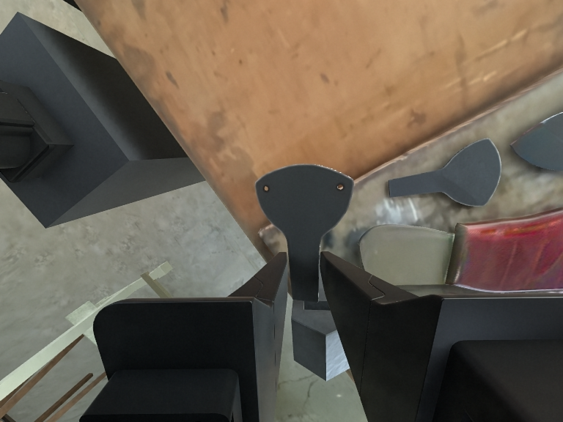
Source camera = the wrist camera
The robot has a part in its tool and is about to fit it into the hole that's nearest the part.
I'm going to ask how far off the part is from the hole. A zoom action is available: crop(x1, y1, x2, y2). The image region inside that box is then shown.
crop(240, 210, 390, 360)
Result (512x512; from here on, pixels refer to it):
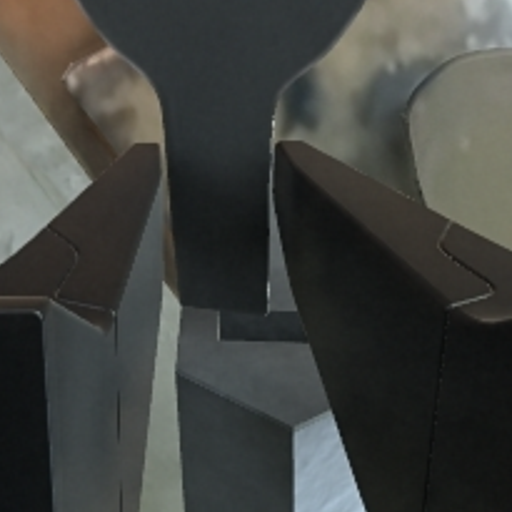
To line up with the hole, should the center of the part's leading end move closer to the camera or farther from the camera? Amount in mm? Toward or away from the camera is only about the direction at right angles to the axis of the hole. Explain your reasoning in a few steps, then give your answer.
Leading end at [223, 308], hole at [283, 326]
Gap along the axis ≈ 5.3 mm
Pushed straight in, it lands at [224, 336]
Its miss has a component of 12.5 px closer to the camera
Scale that way ≈ 4.42 px/mm
Offset = 12.5 / 4.42 = 2.8 mm
Final answer: 2.8 mm farther
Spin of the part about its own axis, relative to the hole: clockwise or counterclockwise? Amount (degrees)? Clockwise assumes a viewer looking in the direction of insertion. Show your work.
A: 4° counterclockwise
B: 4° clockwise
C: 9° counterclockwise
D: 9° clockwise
Across its leading end, its midline runs from [180, 303] to [267, 314]
Matched to the hole, that would run from [179, 307] to [268, 310]
So it's rolled about 9° clockwise
Final answer: D
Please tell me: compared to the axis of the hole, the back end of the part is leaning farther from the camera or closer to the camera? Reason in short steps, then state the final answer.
If it were straight, the part would be seen about 50° from end-on
It's seen about 55° from end-on
Its back end leans 55 - 50 = 5° farther from the camera, so its leading end points closer to the camera
Final answer: farther
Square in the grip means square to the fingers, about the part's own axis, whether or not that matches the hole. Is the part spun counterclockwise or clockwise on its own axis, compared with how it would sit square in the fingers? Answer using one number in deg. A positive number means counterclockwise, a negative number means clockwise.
-16
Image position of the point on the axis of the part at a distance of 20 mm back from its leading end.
[218, 193]
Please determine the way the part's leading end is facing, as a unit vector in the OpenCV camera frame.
[0.06, 0.98, 0.20]
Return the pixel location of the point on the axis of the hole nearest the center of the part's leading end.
[282, 298]
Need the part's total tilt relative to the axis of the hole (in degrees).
5
